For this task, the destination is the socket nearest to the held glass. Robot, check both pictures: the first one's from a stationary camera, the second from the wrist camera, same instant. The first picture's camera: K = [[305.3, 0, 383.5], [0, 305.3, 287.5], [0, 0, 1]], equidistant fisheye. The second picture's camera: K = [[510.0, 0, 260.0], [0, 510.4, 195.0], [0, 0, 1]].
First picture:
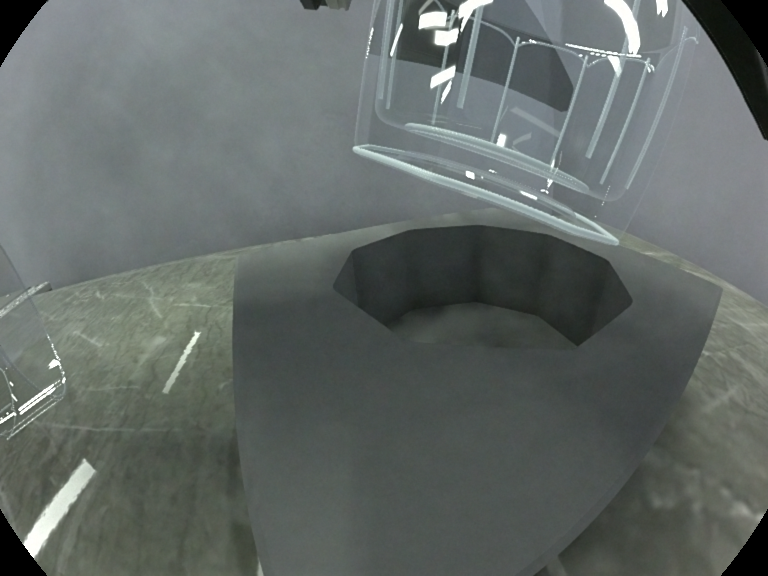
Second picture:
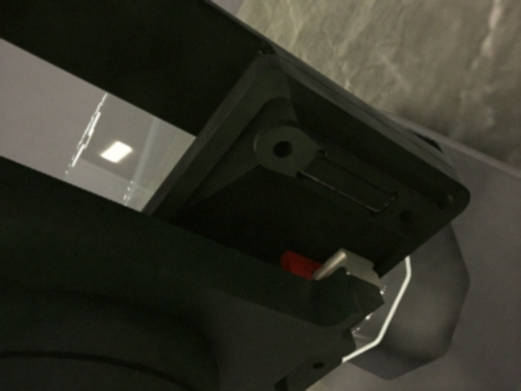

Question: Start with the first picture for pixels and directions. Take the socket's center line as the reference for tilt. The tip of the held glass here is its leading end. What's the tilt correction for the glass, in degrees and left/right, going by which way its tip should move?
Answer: 18° right
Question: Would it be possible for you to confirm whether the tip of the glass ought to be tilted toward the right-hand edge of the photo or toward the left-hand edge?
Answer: It ought to be tilted toward the right-hand edge.
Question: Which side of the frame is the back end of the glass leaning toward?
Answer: Right
